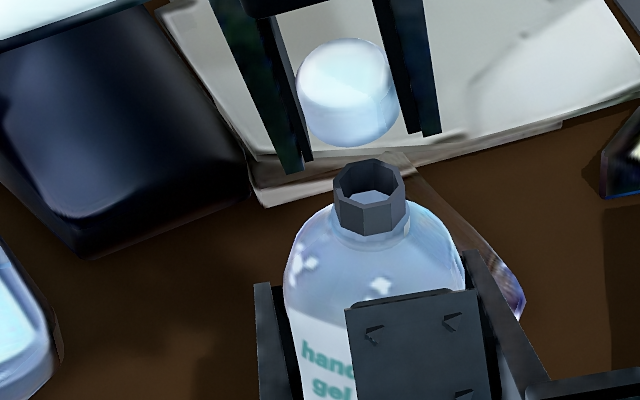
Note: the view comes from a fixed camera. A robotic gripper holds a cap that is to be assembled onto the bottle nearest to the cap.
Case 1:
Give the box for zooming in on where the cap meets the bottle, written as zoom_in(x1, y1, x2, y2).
zoom_in(220, 0, 480, 260)
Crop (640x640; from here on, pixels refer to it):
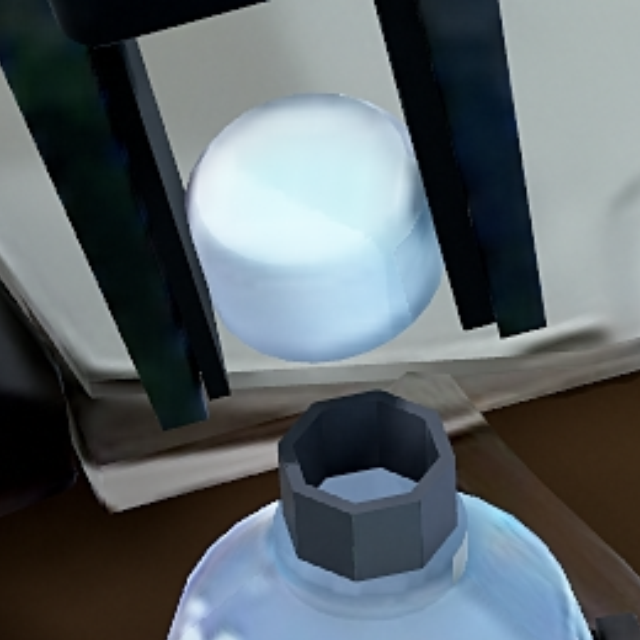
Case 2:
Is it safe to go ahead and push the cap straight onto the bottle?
No. Swing the cap's rear end 7.4° right and 11.7° away from the camera, pivoting on its leading end. Move the cap 2.6 mm right and 2.9 mm away from the camera. Then slide it straight on.
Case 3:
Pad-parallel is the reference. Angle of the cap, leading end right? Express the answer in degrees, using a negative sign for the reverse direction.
-0.4
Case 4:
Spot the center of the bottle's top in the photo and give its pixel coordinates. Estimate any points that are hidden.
(365, 449)
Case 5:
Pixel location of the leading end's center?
(326, 263)
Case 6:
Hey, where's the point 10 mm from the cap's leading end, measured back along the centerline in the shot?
(307, 197)
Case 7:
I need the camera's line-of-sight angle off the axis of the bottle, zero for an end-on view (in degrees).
46.1°
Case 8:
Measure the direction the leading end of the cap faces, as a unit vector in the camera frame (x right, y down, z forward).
[0.19, 0.54, 0.82]
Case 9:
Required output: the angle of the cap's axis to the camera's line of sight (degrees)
37.7°
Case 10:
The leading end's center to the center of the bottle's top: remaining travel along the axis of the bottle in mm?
26.5 mm
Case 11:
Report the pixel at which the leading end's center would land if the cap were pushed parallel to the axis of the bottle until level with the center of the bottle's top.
(339, 472)
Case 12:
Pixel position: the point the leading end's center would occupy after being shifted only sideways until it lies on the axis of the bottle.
(353, 241)
